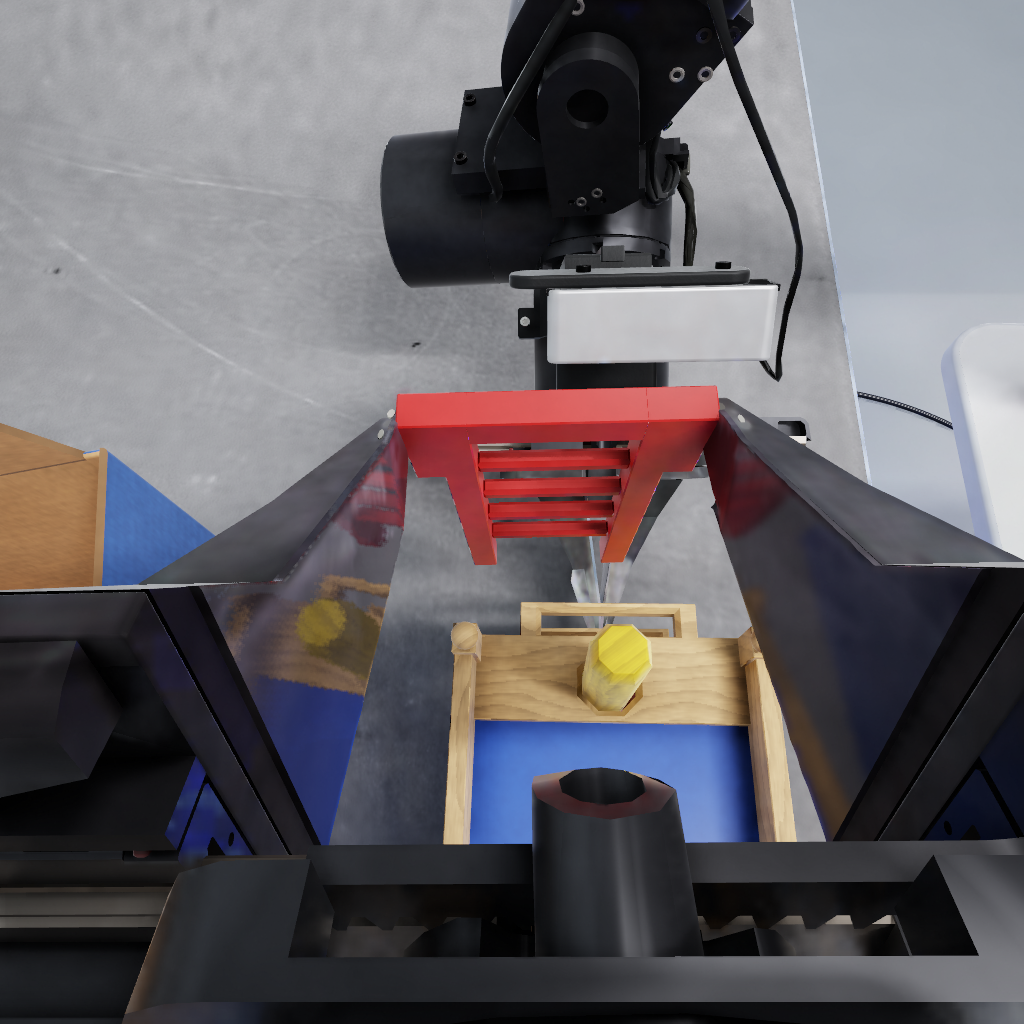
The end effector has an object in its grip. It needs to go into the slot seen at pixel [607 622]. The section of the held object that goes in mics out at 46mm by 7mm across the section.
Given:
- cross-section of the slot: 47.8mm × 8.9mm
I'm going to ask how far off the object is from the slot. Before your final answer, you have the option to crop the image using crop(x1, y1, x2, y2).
crop(320, 220, 780, 680)
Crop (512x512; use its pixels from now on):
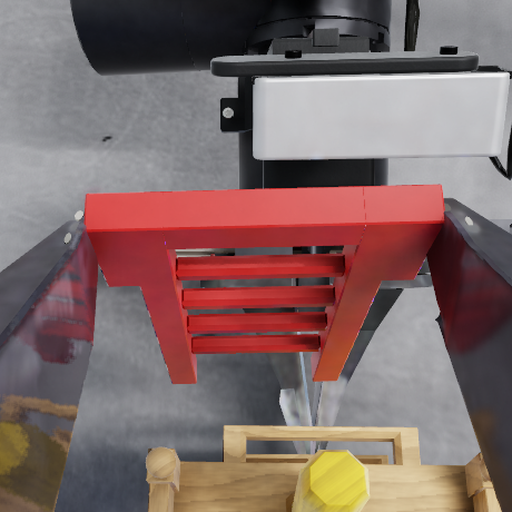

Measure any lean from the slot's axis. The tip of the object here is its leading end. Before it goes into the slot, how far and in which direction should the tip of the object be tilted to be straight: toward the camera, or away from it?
3° toward the camera

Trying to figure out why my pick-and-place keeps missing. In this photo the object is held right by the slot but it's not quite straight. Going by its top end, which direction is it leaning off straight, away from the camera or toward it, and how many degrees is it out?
Toward the camera, 3°

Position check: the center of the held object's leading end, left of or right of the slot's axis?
left

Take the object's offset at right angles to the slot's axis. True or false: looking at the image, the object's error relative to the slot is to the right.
False

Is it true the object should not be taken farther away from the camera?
Yes

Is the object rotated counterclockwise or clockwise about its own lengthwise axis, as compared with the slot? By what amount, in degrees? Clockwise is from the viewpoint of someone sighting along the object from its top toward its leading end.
2° counterclockwise

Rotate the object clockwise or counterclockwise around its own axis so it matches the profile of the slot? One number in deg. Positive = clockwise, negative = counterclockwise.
2

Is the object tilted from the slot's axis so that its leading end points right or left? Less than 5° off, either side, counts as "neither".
neither

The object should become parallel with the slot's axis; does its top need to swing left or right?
left

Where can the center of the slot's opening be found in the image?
[320, 447]

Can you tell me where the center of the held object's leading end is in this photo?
[253, 375]

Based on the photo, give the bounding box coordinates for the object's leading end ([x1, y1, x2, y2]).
[177, 365, 331, 384]

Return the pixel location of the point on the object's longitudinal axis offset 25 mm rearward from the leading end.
[255, 348]

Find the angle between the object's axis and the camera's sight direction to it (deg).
16

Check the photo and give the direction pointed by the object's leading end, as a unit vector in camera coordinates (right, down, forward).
[0.03, 0.33, 0.94]

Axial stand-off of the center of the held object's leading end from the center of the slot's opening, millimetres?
Can't tell exactly when looking along the axis: roughly 13 to 39 mm. A look from the side would settle it.

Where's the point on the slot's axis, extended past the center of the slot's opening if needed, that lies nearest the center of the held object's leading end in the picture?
[328, 418]

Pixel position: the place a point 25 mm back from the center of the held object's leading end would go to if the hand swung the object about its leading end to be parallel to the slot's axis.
[252, 343]

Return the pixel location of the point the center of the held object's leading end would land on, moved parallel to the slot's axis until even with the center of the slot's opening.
[254, 409]

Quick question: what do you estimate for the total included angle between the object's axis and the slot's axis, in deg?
4
